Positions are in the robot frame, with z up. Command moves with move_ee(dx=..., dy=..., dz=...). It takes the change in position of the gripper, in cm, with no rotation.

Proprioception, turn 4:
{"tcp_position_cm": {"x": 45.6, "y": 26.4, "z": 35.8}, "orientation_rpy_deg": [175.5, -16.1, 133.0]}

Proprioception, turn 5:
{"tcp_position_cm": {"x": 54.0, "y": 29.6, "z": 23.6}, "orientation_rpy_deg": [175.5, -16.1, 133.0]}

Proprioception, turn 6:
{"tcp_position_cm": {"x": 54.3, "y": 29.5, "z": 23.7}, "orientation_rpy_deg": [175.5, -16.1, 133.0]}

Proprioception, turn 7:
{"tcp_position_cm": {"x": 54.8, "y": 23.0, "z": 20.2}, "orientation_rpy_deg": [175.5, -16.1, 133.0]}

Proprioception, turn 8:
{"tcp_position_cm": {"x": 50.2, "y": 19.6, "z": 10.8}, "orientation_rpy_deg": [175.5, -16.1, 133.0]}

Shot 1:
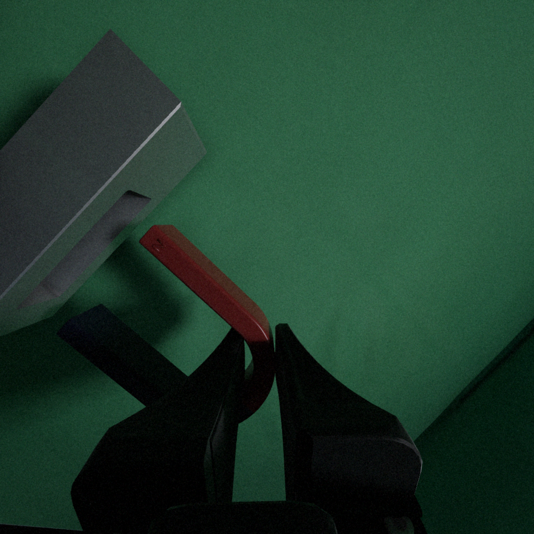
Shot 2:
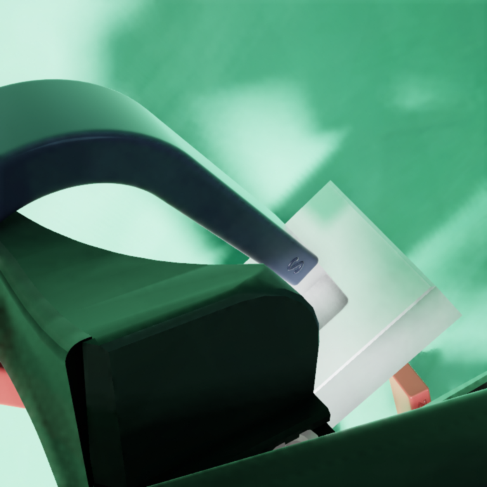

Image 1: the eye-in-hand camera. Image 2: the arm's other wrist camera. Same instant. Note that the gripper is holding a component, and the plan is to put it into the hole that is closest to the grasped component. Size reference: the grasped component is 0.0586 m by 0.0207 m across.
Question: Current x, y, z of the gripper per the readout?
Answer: {"x": 50.2, "y": 19.6, "z": 10.8}

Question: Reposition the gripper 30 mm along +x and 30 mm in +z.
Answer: move_ee(dx=3.0, dy=0.0, dz=3.0)
